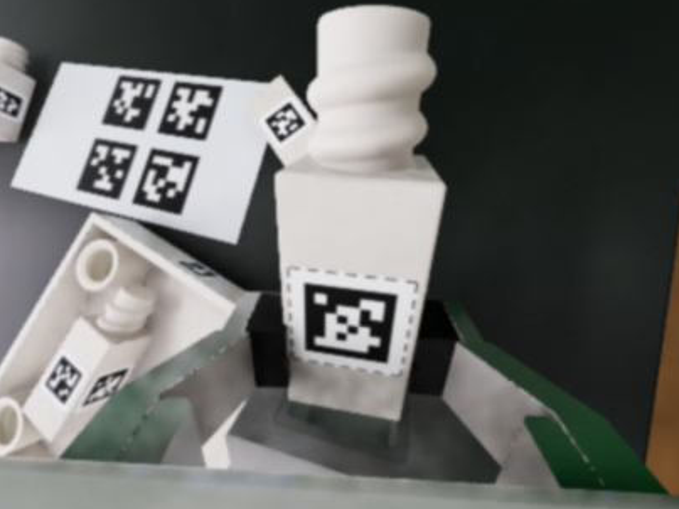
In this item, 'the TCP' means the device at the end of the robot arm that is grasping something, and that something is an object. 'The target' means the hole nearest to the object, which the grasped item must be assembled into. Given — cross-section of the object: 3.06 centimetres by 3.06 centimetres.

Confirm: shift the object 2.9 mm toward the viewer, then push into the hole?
No. That move goes the wrong way. Turn the object 5 degrees clockwise, as seen from its rear end. Move the object 2.9 mm away from the viewer. Then slide it straight in.

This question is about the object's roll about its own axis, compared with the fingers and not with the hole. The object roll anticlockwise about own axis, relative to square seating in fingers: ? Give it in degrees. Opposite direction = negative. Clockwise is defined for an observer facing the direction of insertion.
-8
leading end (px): (349, 364)
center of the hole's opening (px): (349, 382)
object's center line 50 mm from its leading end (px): (359, 215)
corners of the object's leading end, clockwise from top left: (314, 324), (396, 336), (400, 423), (287, 401)
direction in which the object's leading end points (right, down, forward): [-0.03, 0.91, 0.42]
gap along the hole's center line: 11.6 mm
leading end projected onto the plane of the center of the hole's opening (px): (347, 389)
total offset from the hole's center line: 3.0 mm
